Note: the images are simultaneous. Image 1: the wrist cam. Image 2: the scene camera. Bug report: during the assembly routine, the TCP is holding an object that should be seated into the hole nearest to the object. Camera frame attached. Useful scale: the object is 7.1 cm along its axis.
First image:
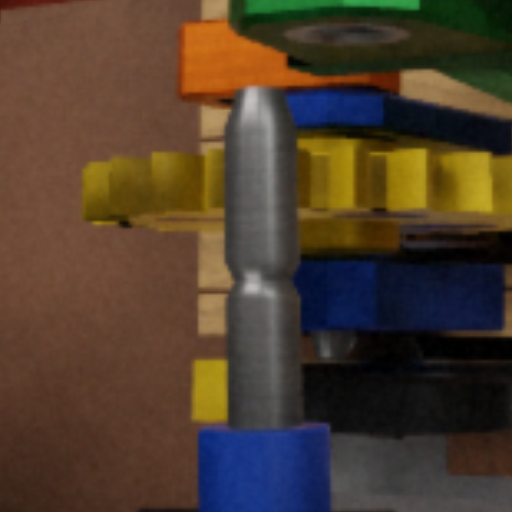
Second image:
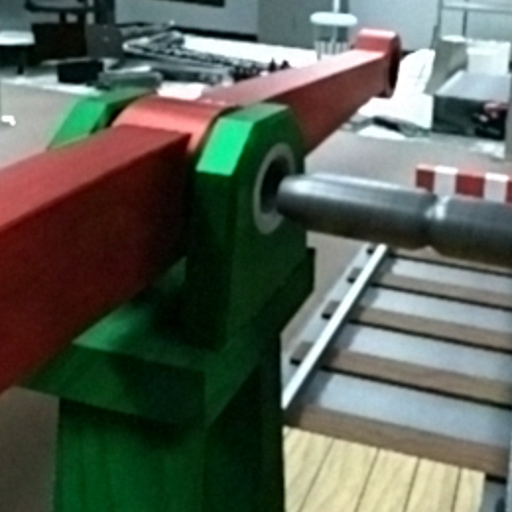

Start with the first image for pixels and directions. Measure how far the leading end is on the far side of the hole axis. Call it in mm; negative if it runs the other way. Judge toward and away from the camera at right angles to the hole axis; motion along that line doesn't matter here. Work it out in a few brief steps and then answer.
The first image: leading end at (259, 89), hole at (346, 33)
The second image: leading end at (284, 195), hole at (274, 187)
Let g be the gap along the axis, d the offset away from the first image's camera, and s the offset to the right in the first image
s ≈ -8.2 mm
In the first image it looks 5.3 mm out along the axis: 0.99 g + 0.16 d = 5.3
In the second image it looks 0.8 mm across the axis (down is positive): 0.99 d + 0.11 s = 0.8
Solving: g = 5.1 mm, d = 1.7 mm
Final answer: 1.7

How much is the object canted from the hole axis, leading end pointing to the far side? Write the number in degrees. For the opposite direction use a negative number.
-1

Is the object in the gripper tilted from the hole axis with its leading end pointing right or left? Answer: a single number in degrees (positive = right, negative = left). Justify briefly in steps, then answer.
Leading end at (259, 89)
30 mm back along its center line: (264, 410)
If it were straight, that would be at (259, 411)
The difference has a component of 5.6 px right
At about 10.8 px/mm, that's 5.6 / 10.8 = 0.5 mm
Its tail end leans asin(0.5 / 30) = 1° that way, so its leading end points left
Final answer: -1
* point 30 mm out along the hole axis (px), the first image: (347, 355)
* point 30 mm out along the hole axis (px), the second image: (499, 222)
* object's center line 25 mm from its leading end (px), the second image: (495, 233)
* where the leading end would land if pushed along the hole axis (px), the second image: (244, 189)
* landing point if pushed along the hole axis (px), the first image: (259, 36)

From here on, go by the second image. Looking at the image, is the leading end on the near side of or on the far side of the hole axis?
near side

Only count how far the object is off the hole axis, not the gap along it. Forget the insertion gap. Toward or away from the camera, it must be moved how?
Away from the camera
